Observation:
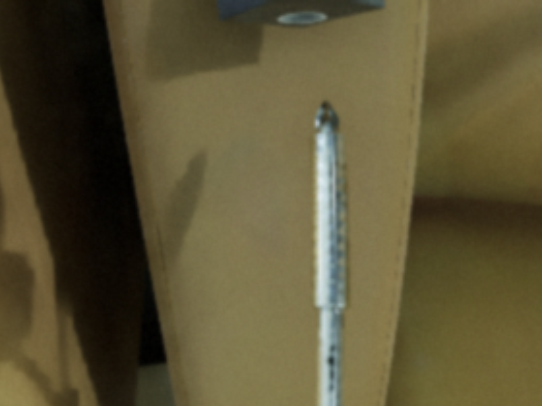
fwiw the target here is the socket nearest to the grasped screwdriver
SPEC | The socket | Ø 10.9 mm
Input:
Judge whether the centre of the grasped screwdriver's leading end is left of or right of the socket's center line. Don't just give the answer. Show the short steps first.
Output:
Leading end at [326, 101], socket at [302, 18]
Gap along the axis ≈ 26.4 mm
Pushed straight in, it lands at [315, 10]
Its miss has a component of 14.5 px right
Scale that way ≈ 3.85 px/mm
Offset = 14.5 / 3.85 = 3.8 mm
Answer: right
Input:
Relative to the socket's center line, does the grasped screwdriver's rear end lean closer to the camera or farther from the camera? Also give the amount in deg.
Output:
20° closer
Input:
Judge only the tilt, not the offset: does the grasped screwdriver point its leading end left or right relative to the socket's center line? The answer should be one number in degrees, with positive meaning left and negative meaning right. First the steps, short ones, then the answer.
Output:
Leading end at [326, 101]
50 mm back along its center line: [330, 278]
If it were straight, that would be at [340, 277]
The difference has a component of 9.9 px left
At about 3.8 px/mm, that's 9.9 / 3.8 = 2.6 mm
Its rear end leans asin(2.6 / 50) = 3° that way, so its leading end points right
Answer: -3
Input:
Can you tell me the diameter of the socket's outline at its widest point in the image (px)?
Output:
41
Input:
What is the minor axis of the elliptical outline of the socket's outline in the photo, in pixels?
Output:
9
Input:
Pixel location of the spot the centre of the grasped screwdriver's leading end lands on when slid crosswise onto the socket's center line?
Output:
[312, 104]
